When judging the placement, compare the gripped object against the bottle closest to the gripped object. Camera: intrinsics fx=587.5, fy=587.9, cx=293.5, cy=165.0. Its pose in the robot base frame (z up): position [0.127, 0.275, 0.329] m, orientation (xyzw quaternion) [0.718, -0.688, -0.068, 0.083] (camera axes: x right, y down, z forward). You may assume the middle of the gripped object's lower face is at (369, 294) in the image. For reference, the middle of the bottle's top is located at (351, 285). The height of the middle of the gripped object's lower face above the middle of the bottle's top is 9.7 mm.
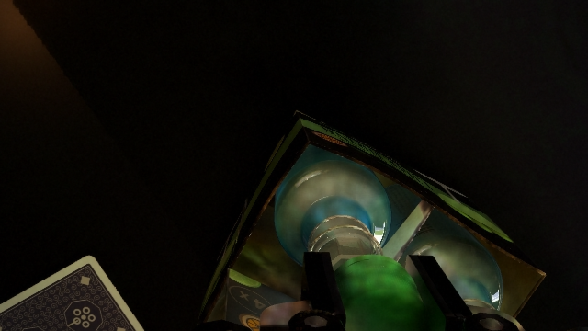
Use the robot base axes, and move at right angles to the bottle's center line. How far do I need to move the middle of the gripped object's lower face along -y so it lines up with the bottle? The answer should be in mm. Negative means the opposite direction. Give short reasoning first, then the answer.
Move right ≈ -4.2 mm, along [0.33, -0.94, 0.00]
Move farther from the camera ≈ 0.3 mm, along [-0.94, -0.33, 0.00]
y: -4.2 × -0.94 + 0.3 × -0.33 = 3.8 mm
Answer: -3.8
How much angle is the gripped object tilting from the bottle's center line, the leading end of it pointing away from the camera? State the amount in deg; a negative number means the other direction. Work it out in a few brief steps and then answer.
If it were straight, the gripped object would be seen about 26° from end-on
It's seen about 31° from end-on
Its tail end leans 31 - 26 = 5° farther from the camera, so its leading end points closer to the camera
Answer: -5
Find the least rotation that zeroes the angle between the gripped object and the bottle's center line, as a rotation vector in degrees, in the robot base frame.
[-2, 5, 0]
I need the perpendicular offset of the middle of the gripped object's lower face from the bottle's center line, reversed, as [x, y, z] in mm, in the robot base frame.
[-1.7, 3.9, 0.0]
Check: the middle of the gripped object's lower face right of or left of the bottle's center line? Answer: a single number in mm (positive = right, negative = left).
4.2
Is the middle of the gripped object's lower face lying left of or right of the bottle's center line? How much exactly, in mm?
4.2 mm right
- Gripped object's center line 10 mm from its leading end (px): (375, 312)
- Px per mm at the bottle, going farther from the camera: 3.1
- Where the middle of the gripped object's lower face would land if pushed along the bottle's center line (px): (364, 280)
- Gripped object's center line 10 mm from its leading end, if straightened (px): (374, 310)
